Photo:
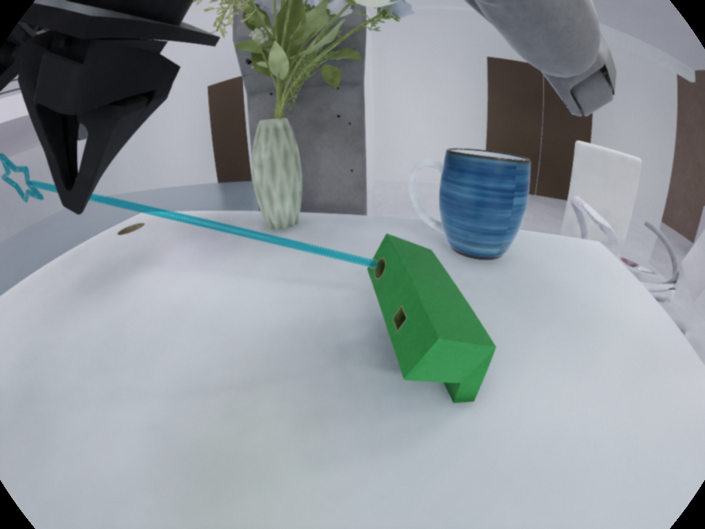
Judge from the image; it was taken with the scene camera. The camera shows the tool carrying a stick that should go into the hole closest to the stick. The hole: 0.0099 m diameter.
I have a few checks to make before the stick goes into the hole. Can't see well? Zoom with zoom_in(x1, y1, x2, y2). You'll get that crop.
zoom_in(310, 210, 410, 310)
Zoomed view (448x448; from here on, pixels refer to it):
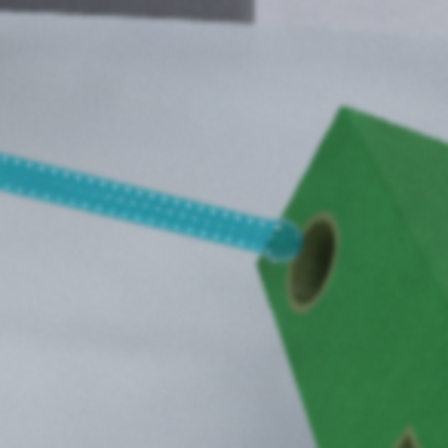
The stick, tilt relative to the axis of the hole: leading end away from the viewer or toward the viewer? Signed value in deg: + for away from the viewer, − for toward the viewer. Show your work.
Leading end at (299, 245)
30 mm back along its center line: (49, 184)
If it were straight, that would be at (55, 171)
The difference has a component of 2.0 px away from the viewer
At about 2.11 px/mm, that's 2.0 / 2.11 = 0.9 mm
Its rear end leans asin(0.9 / 30) = 2° that way, so its leading end points toward the viewer
=> -2
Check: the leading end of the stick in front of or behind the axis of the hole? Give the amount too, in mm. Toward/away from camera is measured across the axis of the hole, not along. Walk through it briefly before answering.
Leading end at (299, 245), hole at (312, 262)
Gap along the axis ≈ 0.8 mm
Pushed straight in, it lands at (305, 246)
Its miss has a component of 10.8 px away from the viewer
Scale that way ≈ 3.73 px/mm
Offset = 10.8 / 3.73 = 2.9 mm
=> 2.9 mm behind
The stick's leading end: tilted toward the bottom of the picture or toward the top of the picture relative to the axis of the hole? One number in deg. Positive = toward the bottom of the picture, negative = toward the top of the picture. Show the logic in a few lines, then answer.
Leading end at (299, 245)
30 mm back along its center line: (49, 184)
If it were straight, that would be at (55, 171)
The difference has a component of 14.0 px toward the bottom of the picture
At about 9.35 px/mm, that's 14.0 / 9.35 = 1.5 mm
Its rear end leans asin(1.5 / 30) = 3° that way, so its leading end points toward the top of the picture
=> -3
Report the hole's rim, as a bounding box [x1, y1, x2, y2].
[290, 219, 334, 304]
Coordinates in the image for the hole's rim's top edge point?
(324, 219)
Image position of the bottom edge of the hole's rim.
(299, 304)
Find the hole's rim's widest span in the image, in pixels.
87
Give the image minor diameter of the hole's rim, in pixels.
37
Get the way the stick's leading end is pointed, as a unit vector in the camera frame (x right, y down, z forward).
[0.92, 0.22, 0.31]
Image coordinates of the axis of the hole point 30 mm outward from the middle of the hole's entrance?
(64, 187)
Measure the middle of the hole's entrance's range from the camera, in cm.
14.4 cm
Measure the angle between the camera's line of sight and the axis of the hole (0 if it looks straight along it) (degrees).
65
